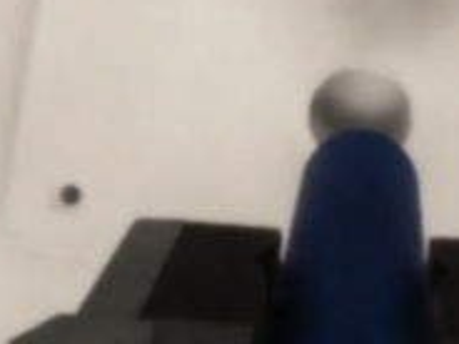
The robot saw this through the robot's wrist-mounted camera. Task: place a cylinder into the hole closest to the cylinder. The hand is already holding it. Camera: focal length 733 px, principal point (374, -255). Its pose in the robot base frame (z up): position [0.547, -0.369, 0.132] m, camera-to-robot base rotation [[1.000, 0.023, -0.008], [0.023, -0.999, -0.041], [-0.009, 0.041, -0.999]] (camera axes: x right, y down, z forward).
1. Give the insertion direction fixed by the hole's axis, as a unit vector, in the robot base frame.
[0.00, 0.00, -1.00]
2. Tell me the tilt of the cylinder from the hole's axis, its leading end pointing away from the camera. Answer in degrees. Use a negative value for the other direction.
7
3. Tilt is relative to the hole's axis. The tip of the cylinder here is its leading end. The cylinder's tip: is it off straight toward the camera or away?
Away, by 7°.
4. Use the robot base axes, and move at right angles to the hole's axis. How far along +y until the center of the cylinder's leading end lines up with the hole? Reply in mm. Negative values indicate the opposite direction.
-2.1
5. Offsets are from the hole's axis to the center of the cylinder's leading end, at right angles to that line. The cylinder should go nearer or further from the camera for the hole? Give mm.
Further, 2.1 mm.
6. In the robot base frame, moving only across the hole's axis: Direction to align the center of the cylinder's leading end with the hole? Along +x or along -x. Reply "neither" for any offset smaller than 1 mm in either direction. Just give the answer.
neither
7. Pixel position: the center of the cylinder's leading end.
(359, 188)
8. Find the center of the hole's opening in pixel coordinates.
(360, 116)
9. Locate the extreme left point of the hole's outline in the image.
(308, 114)
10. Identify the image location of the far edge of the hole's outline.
(357, 167)
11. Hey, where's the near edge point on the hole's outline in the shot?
(362, 66)
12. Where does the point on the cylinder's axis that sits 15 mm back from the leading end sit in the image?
(355, 257)
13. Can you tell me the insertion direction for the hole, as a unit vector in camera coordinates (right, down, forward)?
[0.01, -0.04, 1.00]
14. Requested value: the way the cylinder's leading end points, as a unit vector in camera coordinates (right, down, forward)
[0.02, 0.08, 1.00]
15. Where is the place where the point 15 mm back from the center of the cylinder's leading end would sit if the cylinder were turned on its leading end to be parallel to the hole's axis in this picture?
(356, 274)
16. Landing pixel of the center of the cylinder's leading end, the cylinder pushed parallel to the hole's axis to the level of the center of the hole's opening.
(363, 104)
